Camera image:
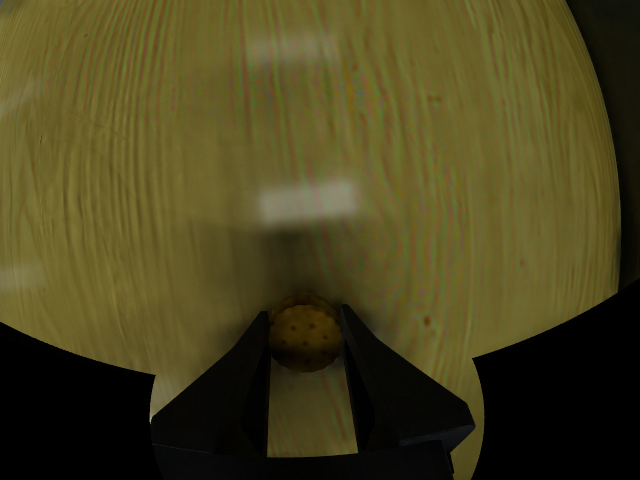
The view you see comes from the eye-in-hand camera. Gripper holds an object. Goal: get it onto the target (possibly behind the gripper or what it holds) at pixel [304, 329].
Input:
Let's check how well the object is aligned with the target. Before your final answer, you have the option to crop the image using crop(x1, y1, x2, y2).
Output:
crop(210, 260, 360, 410)
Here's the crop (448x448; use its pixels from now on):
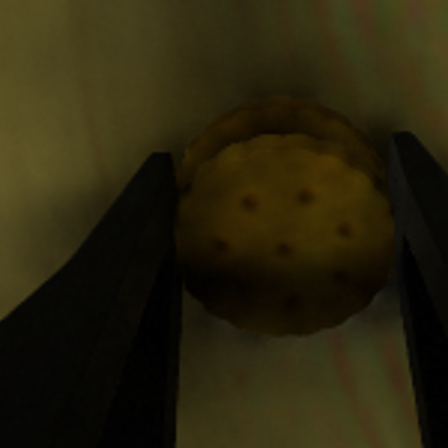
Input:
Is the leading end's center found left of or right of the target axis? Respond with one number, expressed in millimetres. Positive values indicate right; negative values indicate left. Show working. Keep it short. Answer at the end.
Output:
Leading end at [285, 230], target at [281, 206]
Gap along the axis ≈ 3.7 mm
Pushed straight on, it lands at [284, 221]
Its miss has a component of 2.8 px right
Scale that way ≈ 6.32 px/mm
Offset = 2.8 / 6.32 = 0.4 mm
So: 0.4
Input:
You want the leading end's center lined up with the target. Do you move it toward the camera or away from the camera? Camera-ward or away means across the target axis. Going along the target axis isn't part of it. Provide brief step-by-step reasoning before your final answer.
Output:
Leading end at [285, 230], target at [281, 206]
Gap along the axis ≈ 3.7 mm
Pushed straight on, it lands at [284, 221]
Its miss has a component of 15.0 px away from the camera
Scale that way ≈ 5.76 px/mm
Offset = 15.0 / 5.76 = 2.6 mm
So: toward
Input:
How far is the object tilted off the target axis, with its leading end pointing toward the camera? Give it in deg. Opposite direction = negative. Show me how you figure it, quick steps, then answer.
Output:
Leading end at [285, 230]
10 mm back along its center line: [287, 264]
If it were straight, that would be at [286, 257]
The difference has a component of 6.6 px away from the camera
At about 6.15 px/mm, that's 6.6 / 6.15 = 1.1 mm
Its tail end leans asin(1.1 / 10) = 6° that way, so its leading end points toward the camera
So: 6
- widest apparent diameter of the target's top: 215 px
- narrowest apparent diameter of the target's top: 193 px
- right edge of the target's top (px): [389, 201]
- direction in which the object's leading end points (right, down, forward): [-0.08, -0.18, 0.98]
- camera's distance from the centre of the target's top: 13.9 cm
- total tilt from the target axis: 6°
